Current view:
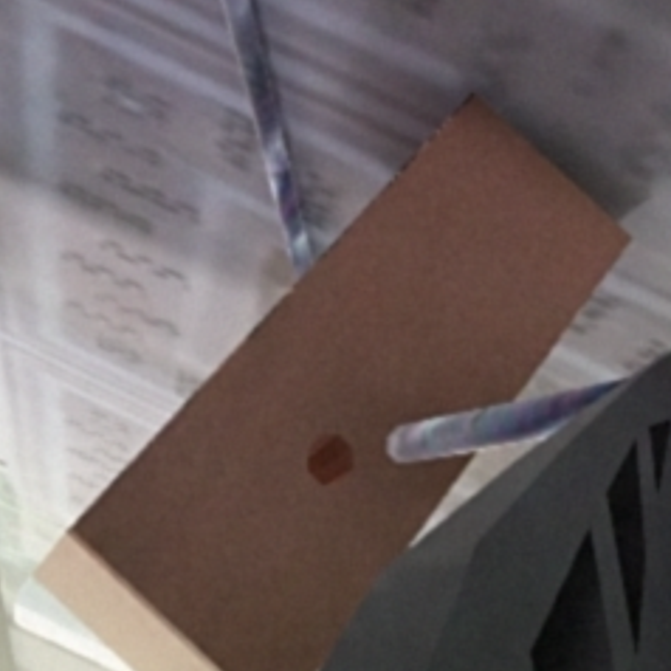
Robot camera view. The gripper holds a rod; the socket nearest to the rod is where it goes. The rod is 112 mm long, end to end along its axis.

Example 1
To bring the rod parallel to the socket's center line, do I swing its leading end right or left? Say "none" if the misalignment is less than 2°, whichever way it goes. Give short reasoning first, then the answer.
Leading end at [402, 444]
30 mm back along its center line: [523, 421]
If it were straight, that would be at [482, 392]
The difference has a component of 44.3 px right
At about 8.02 px/mm, that's 44.3 / 8.02 = 5.5 mm
Its tail end leans asin(5.5 / 30) = 11° that way, so its leading end points left
=> Right
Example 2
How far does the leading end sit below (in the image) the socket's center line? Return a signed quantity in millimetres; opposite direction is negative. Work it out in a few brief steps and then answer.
Leading end at [402, 444], socket at [330, 459]
Gap along the axis ≈ 21.5 mm
Pushed straight in, it lands at [356, 474]
Its miss has a component of 12.5 px toward the bottom of the picture
Scale that way ≈ 7.29 px/mm
Offset = 12.5 / 7.29 = 1.7 mm
=> 1.7
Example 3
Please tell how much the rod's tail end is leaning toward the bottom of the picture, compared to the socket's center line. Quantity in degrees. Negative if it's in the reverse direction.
5
